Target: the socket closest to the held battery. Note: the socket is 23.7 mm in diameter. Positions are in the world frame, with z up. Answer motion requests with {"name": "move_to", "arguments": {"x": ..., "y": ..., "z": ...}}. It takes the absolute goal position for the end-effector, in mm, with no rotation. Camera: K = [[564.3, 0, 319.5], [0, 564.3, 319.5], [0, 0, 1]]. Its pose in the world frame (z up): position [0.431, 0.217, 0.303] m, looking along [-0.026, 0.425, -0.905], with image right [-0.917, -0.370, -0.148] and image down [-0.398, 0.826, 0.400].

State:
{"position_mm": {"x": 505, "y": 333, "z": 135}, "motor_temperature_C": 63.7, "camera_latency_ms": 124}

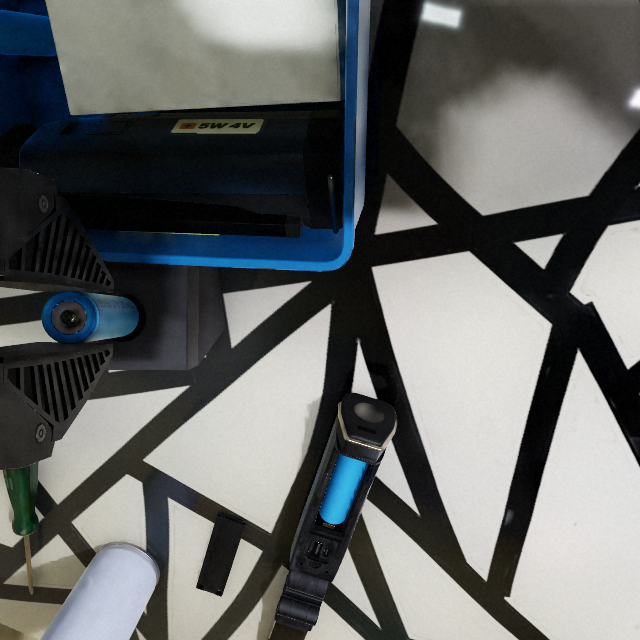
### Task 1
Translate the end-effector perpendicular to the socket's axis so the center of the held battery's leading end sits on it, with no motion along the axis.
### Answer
{"name": "move_to", "arguments": {"x": 508, "y": 335, "z": 136}}
